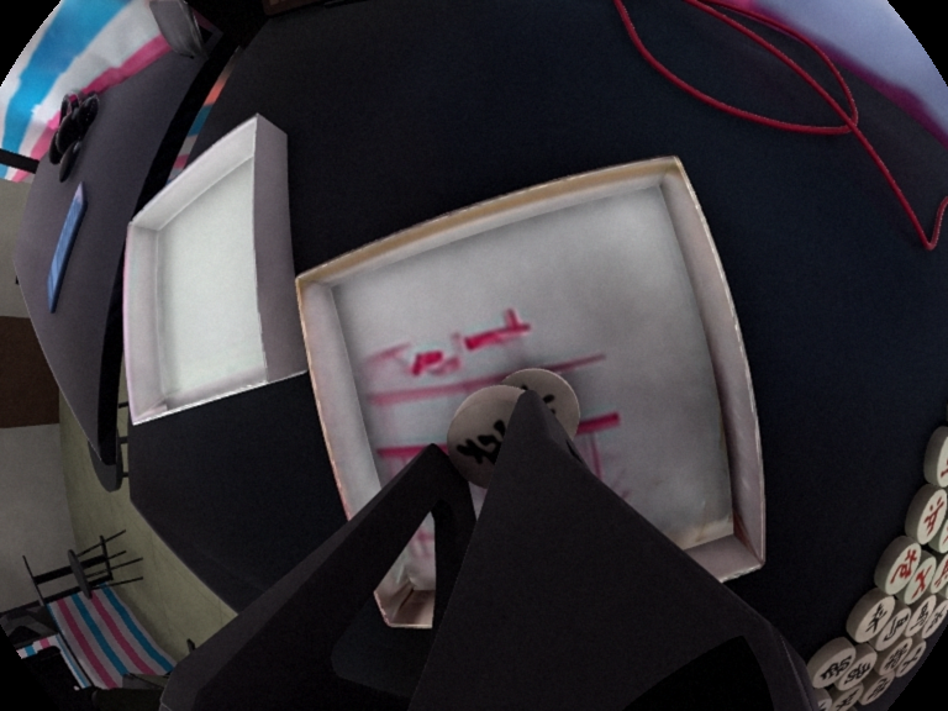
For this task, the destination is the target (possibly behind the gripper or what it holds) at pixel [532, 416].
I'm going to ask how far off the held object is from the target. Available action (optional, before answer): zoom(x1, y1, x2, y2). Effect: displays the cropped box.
zoom(360, 290, 640, 570)
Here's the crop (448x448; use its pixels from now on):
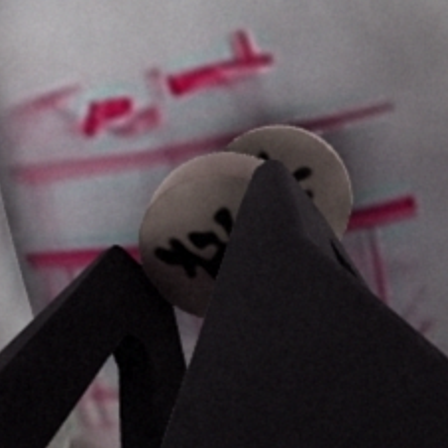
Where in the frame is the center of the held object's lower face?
(228, 224)
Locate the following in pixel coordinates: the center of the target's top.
(275, 202)
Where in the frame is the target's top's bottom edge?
(274, 275)
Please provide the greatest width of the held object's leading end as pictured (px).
157 px
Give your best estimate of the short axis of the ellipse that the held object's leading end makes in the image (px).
137 px
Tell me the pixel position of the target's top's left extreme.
(201, 200)
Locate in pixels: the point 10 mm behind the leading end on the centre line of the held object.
(221, 253)
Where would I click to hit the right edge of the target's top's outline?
(352, 203)
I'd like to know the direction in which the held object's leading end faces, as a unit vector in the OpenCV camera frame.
[0.18, -0.27, 0.95]
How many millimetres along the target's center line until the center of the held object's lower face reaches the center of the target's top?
Unclear from nearly end-on: about 1 to 13 mm. A side view would help.
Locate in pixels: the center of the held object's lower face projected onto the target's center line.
(272, 207)
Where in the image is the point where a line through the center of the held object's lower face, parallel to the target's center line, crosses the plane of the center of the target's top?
(234, 218)
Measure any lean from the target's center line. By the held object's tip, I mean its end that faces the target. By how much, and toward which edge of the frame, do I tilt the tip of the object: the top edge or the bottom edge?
17° toward the bottom edge
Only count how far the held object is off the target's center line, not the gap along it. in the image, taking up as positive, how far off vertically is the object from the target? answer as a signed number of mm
-3.0 mm
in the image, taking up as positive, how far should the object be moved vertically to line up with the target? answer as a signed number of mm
+3.0 mm
